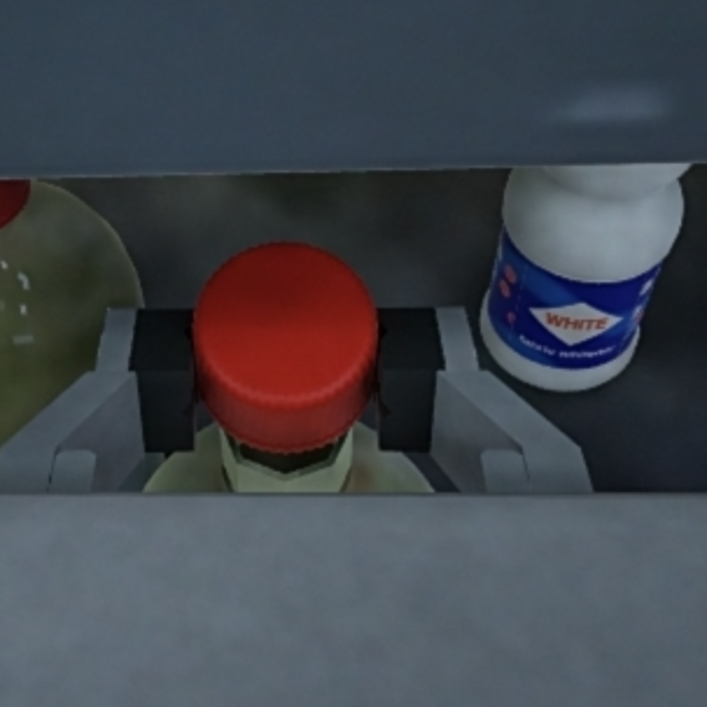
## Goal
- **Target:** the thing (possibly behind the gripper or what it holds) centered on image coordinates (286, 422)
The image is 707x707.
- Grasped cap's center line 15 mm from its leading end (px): [284, 329]
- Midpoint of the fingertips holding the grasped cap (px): [285, 331]
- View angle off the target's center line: 32.9°
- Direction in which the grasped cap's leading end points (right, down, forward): [0.05, 0.54, 0.84]
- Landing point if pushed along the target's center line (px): [286, 452]
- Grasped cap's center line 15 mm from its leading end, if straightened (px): [284, 310]
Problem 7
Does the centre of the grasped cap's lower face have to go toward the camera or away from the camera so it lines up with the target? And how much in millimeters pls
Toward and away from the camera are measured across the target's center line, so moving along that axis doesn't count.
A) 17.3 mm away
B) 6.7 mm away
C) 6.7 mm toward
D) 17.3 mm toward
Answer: B
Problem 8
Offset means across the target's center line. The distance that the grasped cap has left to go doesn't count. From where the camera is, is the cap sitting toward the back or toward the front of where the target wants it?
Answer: front
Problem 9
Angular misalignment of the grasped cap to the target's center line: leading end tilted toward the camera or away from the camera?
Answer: Away
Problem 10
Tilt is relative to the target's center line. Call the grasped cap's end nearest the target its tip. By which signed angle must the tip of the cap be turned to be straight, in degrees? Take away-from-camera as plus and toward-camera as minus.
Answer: -13.1°
